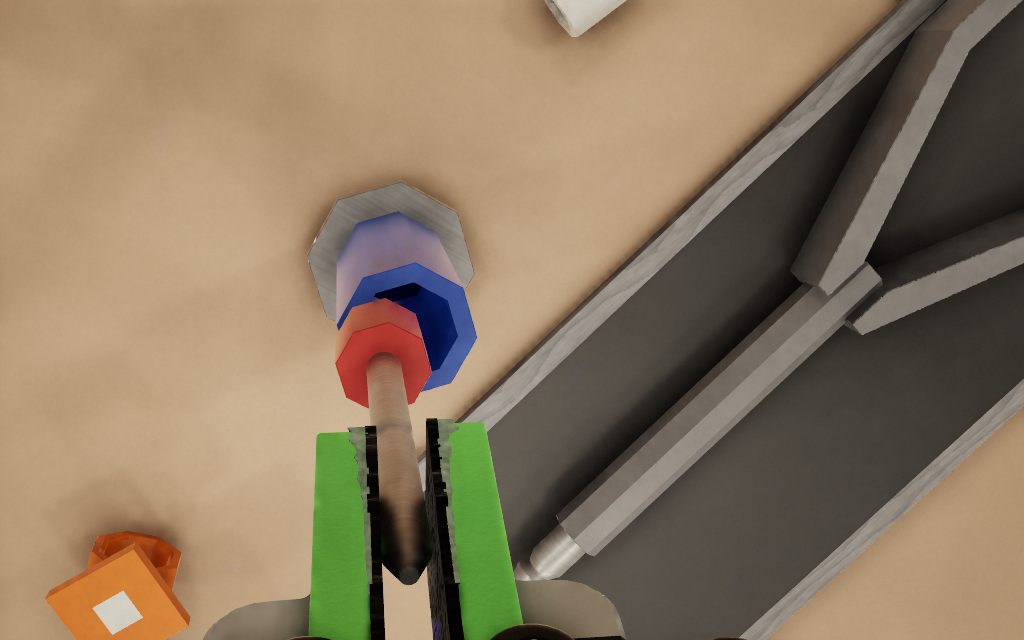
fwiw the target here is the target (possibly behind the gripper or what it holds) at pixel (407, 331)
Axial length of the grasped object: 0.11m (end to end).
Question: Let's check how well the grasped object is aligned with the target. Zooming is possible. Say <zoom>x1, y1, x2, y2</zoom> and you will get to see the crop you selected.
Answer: <zoom>230, 230, 470, 470</zoom>
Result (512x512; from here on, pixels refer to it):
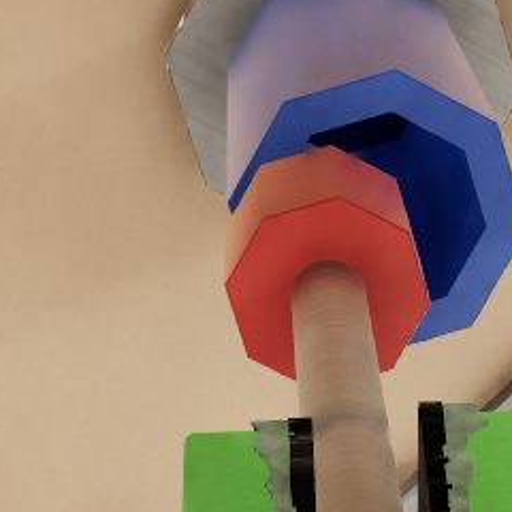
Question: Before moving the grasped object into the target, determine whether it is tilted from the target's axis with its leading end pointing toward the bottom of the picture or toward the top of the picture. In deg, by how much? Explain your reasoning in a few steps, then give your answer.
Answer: Leading end at x=321, y=236
50 mm back along its center line: x=340, y=397
If it were straight, that would be at x=343, y=393
The difference has a component of 4.7 px toward the bottom of the picture
At about 11.5 px/mm, that's 4.7 / 11.5 = 0.4 mm
Its tail end leans asin(0.4 / 50) = 0° that way
=> 0 degrees
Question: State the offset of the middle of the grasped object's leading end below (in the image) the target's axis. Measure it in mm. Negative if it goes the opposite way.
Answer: -1.0
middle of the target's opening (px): x=379, y=216
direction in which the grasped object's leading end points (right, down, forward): [-0.14, -0.25, 0.96]
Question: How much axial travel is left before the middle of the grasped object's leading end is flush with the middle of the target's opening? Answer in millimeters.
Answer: Hard to tell when looking along the axis: probably 5 to 32 mm. A look from the side would help.
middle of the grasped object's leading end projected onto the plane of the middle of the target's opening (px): x=317, y=210
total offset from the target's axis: 6.6 mm
